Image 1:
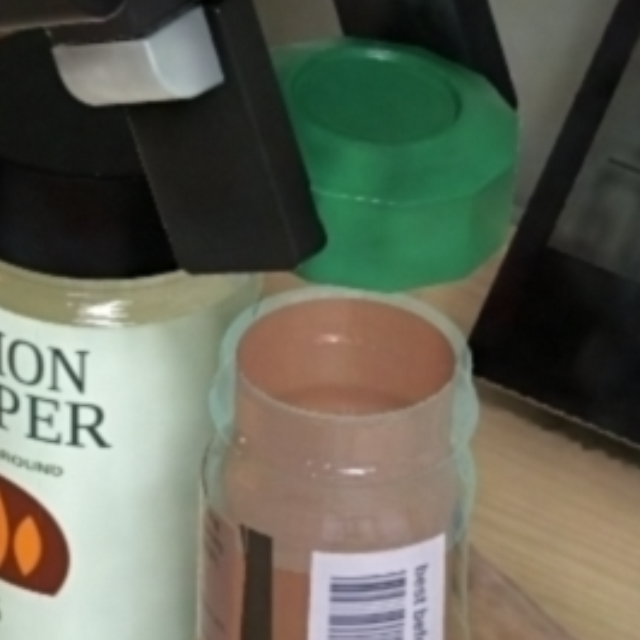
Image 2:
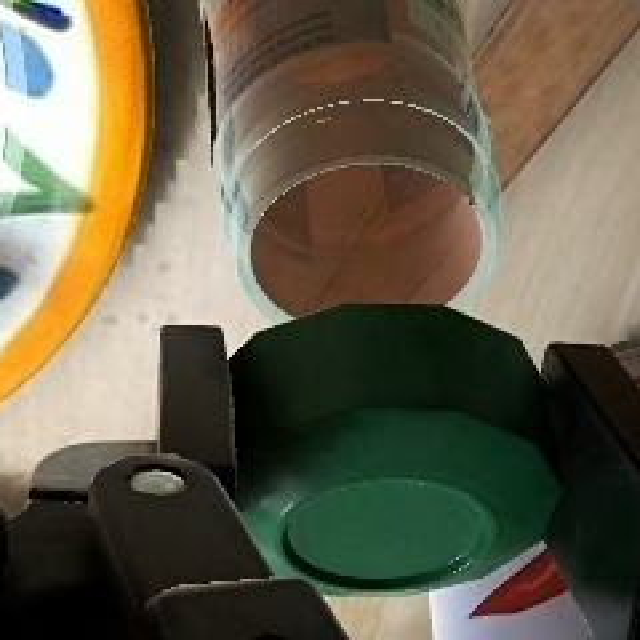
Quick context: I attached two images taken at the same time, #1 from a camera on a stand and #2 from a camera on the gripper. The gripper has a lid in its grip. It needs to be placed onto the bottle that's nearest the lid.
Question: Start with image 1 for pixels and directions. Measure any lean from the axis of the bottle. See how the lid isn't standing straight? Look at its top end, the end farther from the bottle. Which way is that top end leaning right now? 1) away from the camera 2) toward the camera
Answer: 2
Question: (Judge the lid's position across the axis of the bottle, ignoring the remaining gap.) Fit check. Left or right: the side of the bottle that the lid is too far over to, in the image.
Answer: Right
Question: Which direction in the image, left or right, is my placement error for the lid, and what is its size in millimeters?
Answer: Right, 1 mm
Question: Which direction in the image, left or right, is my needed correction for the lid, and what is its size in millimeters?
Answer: Left, 1 mm
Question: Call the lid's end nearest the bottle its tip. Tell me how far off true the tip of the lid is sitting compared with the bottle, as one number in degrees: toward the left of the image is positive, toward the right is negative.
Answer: 4.9°
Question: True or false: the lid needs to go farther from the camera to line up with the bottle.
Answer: True
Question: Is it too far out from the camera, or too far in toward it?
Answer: Too far in toward the camera, 2 mm.
